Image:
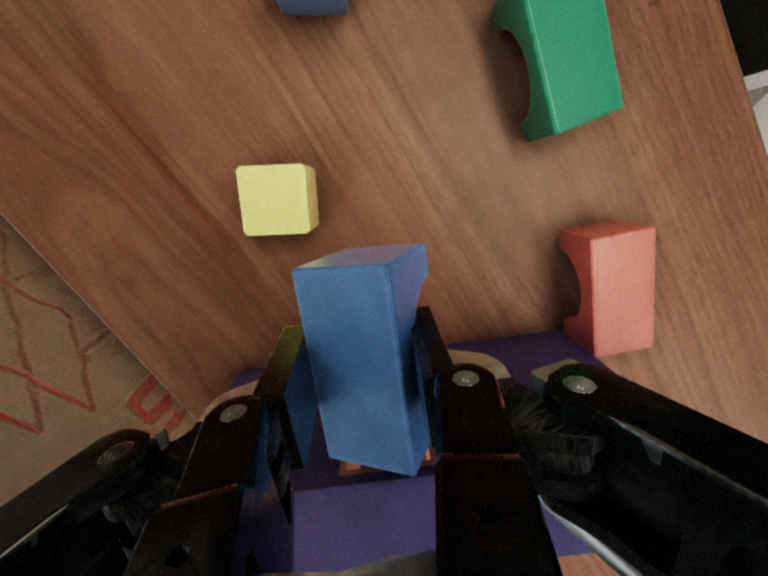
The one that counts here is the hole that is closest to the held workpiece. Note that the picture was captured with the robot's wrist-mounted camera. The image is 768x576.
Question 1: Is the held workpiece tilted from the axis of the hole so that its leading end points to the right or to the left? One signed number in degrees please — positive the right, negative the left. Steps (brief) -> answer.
Leading end at (389, 435)
50 mm back along its center line: (366, 288)
If it were straight, that would be at (367, 290)
The difference has a component of 0.5 px to the left
At about 3.47 px/mm, that's 0.5 / 3.47 = 0.1 mm
Its back end leans asin(0.1 / 50) = 0° that way
Answer: 0
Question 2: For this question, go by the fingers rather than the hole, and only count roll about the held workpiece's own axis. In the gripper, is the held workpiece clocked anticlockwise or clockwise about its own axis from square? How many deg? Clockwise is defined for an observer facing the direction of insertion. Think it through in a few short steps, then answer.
Across its leading end, its midline runs from (351, 428) to (431, 443)
Square in the fingers, that would run from (346, 441) to (432, 429)
So it's rolled about 26° clockwise
Answer: 26 degrees clockwise
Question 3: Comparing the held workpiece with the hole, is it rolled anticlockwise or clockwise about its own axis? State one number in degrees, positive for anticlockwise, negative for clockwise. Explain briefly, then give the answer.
Across its leading end, its midline runs from (351, 428) to (431, 443)
Matched to the hole, that would run from (346, 440) to (432, 430)
So it's rolled about 25° clockwise
Answer: -25
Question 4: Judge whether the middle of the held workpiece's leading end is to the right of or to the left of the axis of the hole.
Right
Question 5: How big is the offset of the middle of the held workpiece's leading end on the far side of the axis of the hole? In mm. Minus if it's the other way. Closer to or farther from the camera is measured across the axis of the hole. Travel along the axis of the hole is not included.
-16.0
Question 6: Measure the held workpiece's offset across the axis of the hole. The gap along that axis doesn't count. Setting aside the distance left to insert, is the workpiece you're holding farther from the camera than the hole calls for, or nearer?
Nearer
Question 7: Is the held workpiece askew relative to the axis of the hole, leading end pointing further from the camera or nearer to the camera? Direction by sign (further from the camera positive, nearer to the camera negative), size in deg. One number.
-2
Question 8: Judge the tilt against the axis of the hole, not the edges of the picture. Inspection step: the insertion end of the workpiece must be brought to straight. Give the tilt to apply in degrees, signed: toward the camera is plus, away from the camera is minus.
-2°
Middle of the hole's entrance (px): (386, 435)
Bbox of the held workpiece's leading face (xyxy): [328, 404, 443, 479]
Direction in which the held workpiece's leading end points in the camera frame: [0.13, 0.96, 0.25]
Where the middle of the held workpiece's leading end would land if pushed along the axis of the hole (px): (394, 466)
